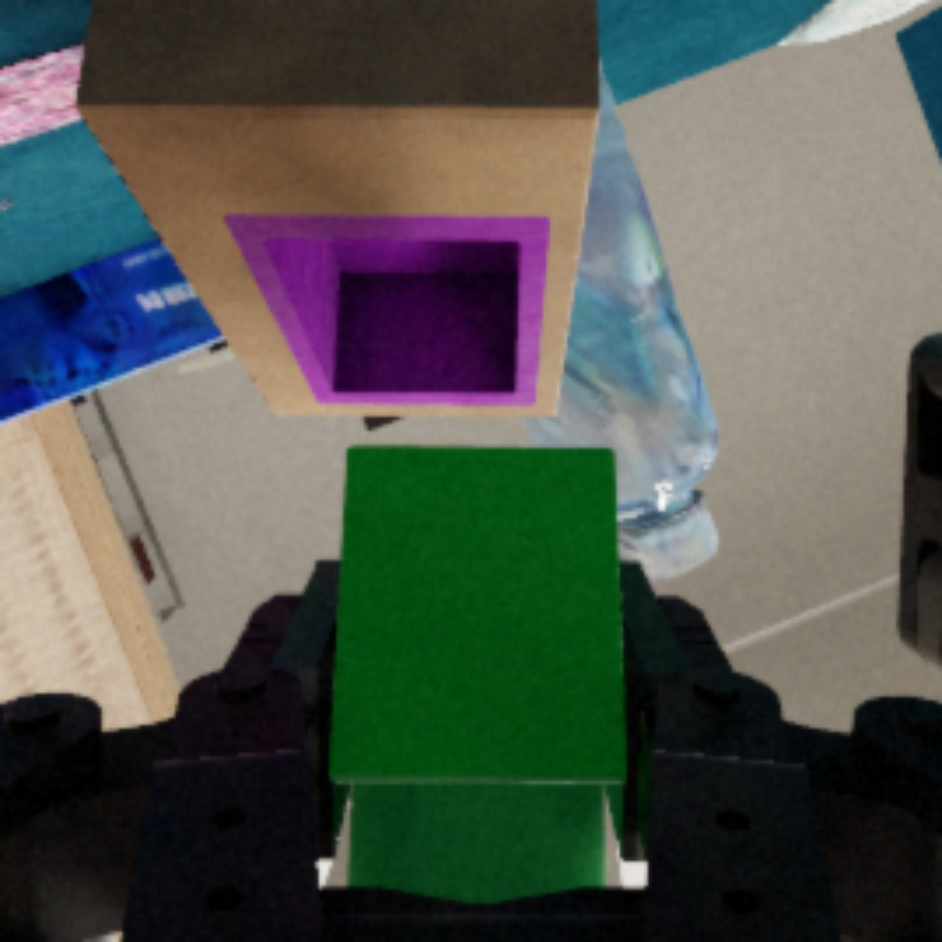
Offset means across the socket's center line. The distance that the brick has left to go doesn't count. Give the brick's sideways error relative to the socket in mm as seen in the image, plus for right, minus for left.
+11.2 mm

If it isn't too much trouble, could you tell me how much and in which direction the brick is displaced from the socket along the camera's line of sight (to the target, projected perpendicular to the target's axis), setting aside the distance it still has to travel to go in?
19.5 mm toward the camera
